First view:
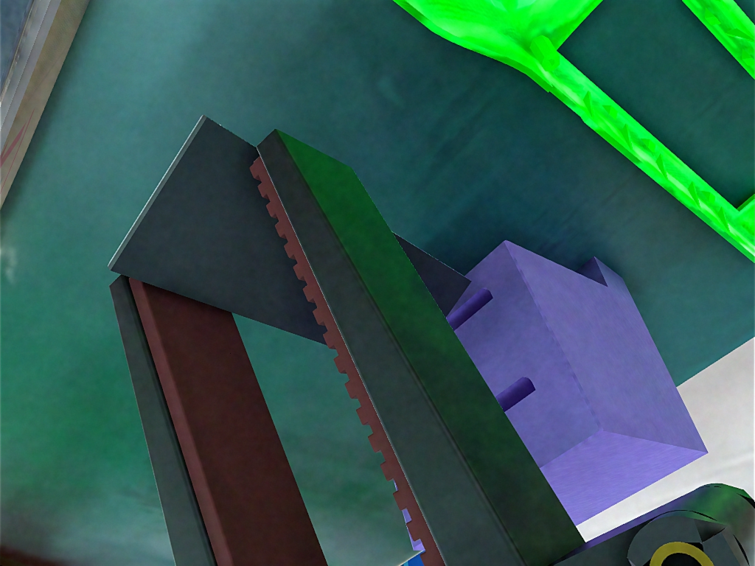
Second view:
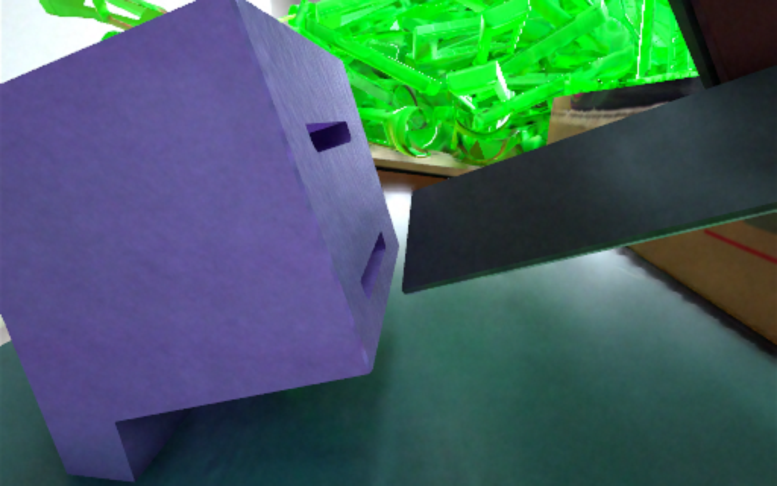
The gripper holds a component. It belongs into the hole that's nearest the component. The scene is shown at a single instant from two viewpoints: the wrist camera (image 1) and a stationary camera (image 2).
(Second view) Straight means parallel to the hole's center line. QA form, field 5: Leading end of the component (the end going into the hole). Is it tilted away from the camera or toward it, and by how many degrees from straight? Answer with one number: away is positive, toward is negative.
12°

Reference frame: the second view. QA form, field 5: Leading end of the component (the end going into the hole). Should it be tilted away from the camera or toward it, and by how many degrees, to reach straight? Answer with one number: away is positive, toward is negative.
-12°

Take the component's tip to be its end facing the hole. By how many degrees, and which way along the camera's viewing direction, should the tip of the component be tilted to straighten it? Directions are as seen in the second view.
12° toward the camera

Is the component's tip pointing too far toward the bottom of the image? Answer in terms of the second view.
Yes

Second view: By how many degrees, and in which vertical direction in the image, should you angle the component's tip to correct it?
2° up

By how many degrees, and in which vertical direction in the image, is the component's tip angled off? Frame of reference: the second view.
2° down

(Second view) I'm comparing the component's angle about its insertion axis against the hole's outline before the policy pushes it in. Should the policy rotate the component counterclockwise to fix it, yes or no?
No.

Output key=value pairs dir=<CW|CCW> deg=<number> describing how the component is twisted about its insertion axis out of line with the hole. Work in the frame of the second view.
dir=CCW deg=24

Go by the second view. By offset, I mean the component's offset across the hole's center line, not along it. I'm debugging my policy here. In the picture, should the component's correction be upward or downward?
Downward

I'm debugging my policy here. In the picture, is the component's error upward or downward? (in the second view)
Upward

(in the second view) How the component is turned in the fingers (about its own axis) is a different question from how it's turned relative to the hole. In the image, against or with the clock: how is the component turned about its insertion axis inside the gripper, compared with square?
against the clock

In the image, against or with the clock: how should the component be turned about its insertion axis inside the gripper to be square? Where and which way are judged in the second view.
with the clock

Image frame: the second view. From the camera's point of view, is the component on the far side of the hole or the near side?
The near side

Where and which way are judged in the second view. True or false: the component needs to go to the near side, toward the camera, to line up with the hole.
False
